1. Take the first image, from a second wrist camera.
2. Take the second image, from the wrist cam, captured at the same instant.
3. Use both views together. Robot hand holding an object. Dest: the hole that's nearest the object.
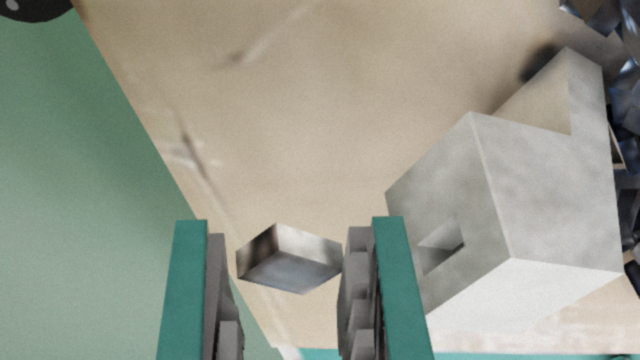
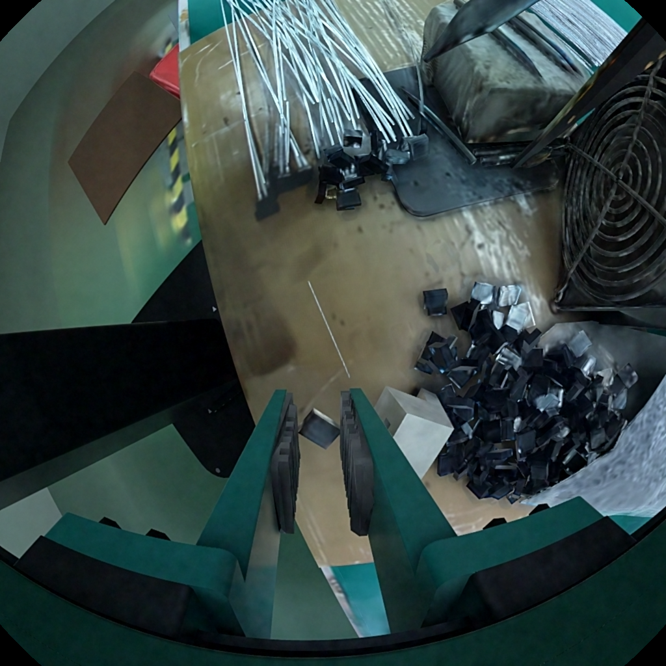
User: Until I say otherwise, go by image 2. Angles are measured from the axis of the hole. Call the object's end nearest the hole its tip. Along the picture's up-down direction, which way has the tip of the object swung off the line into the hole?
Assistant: Downward

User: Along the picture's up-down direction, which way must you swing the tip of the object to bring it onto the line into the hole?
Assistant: Upward

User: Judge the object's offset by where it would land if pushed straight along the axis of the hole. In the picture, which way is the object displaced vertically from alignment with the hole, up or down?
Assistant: Down

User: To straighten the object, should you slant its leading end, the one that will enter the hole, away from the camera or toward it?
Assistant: toward
